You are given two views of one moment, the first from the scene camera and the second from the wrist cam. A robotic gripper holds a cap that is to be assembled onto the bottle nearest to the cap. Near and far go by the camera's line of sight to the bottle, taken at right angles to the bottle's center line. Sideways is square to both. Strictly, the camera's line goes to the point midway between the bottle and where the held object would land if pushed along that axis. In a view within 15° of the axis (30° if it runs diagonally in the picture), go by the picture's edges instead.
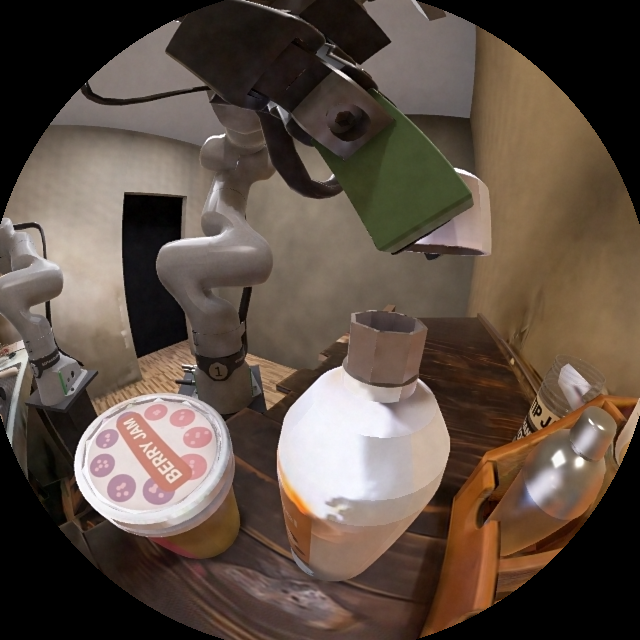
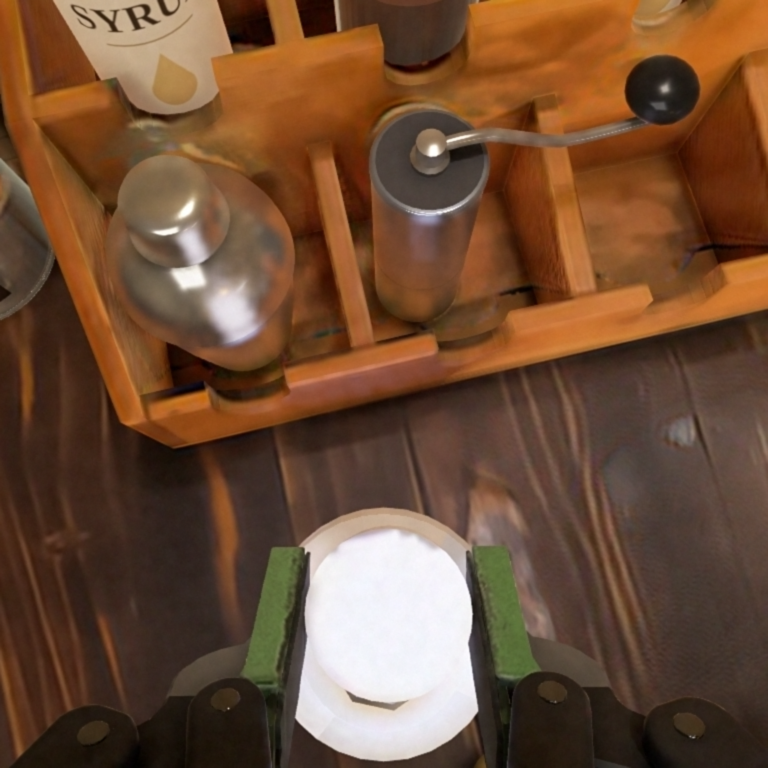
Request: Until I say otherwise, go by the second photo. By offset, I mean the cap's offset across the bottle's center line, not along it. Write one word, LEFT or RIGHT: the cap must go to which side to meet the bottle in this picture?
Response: LEFT
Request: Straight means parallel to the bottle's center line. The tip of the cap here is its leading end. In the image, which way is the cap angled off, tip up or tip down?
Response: Tip up
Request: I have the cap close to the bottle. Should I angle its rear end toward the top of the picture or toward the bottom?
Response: Top
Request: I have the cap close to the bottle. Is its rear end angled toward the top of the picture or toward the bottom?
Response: Bottom
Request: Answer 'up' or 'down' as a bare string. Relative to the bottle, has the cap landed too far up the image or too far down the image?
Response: up
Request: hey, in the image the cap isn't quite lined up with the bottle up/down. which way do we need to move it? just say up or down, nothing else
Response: down
